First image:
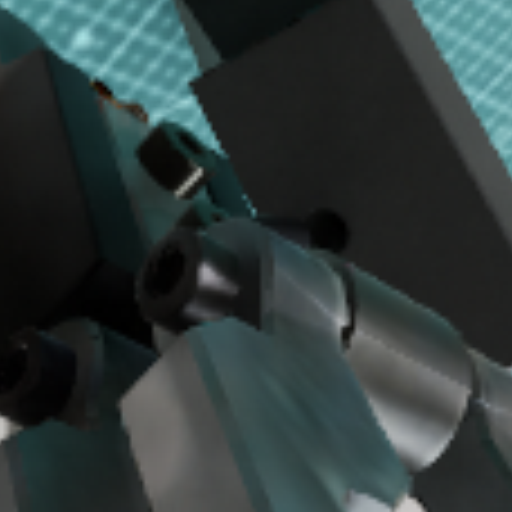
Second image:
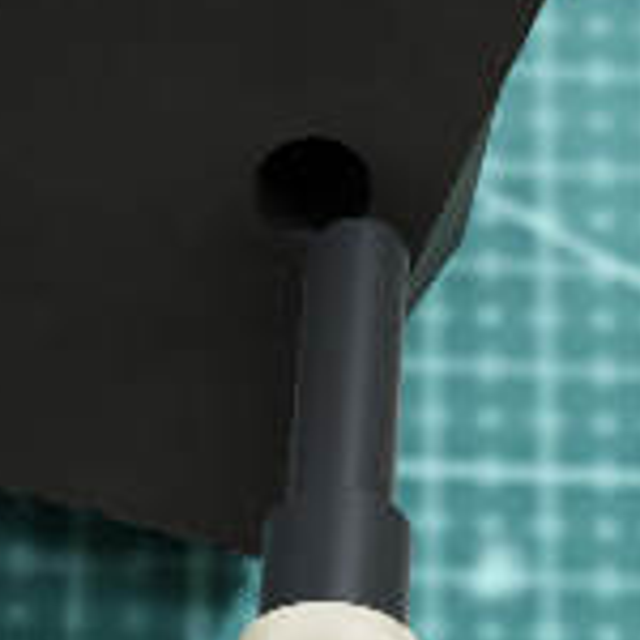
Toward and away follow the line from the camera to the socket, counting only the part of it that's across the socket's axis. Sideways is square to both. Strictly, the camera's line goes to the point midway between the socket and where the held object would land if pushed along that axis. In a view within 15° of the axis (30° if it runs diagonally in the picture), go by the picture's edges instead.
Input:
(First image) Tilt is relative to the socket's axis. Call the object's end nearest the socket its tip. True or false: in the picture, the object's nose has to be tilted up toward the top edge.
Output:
True
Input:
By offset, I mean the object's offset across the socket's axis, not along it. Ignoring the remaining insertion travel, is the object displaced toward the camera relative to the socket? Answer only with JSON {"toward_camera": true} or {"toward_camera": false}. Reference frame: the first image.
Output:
{"toward_camera": false}
